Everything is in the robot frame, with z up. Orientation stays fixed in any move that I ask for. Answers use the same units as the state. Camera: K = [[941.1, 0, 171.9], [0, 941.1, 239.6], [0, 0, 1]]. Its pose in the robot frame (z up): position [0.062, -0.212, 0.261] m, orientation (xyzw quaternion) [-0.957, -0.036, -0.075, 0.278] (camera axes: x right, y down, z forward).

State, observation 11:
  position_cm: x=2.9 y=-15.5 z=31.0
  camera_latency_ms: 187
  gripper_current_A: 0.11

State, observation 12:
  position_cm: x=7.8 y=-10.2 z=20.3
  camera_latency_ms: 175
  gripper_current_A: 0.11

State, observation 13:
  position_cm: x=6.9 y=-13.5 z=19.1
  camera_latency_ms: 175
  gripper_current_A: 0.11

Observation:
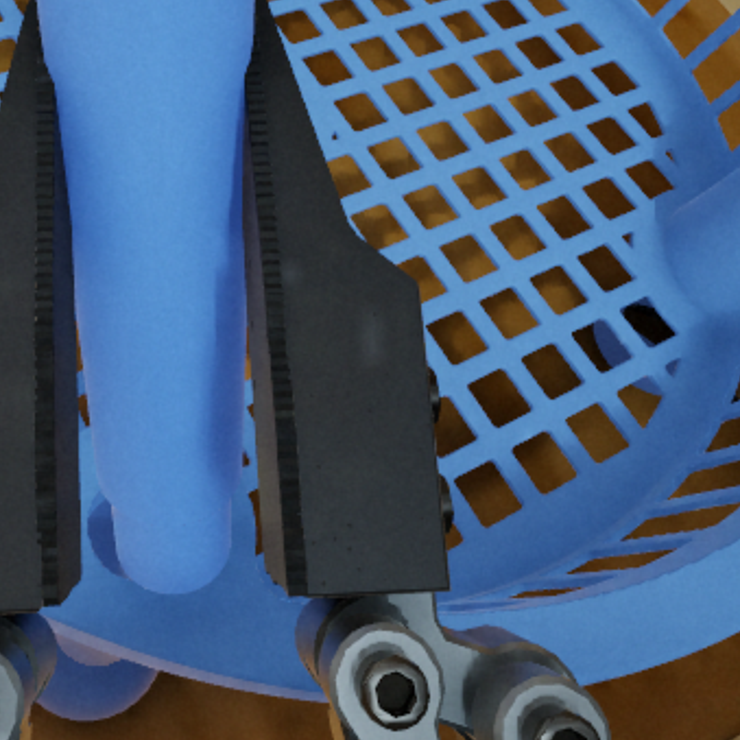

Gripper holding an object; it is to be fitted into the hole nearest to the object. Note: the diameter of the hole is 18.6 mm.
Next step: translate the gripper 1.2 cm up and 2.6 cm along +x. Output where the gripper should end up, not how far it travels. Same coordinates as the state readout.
x=9.5 y=-13.5 z=20.3
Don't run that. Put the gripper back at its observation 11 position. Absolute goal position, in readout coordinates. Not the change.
x=2.9 y=-15.5 z=31.0
